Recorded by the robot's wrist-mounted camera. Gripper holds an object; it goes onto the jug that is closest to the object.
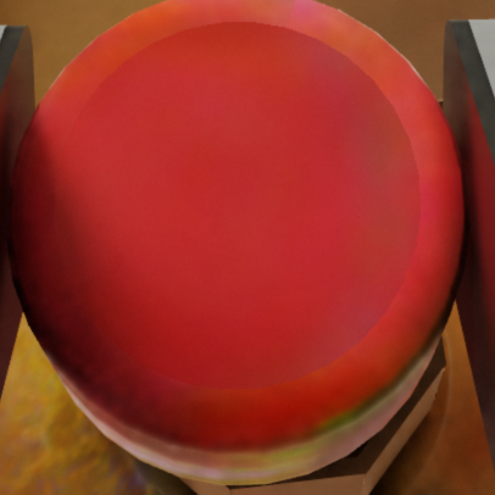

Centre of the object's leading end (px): (241, 263)
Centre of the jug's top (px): (280, 314)
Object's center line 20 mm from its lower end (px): (238, 202)
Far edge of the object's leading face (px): (237, 63)
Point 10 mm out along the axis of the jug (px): (281, 281)
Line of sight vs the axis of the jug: 15.5°
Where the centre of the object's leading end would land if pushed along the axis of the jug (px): (243, 289)
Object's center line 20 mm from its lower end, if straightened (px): (237, 184)
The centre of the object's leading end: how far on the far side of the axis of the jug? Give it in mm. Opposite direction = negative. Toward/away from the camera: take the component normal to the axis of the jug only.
2
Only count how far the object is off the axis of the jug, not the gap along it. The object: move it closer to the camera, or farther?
Closer
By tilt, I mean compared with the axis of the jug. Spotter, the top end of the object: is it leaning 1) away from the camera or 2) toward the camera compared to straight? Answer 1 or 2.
2
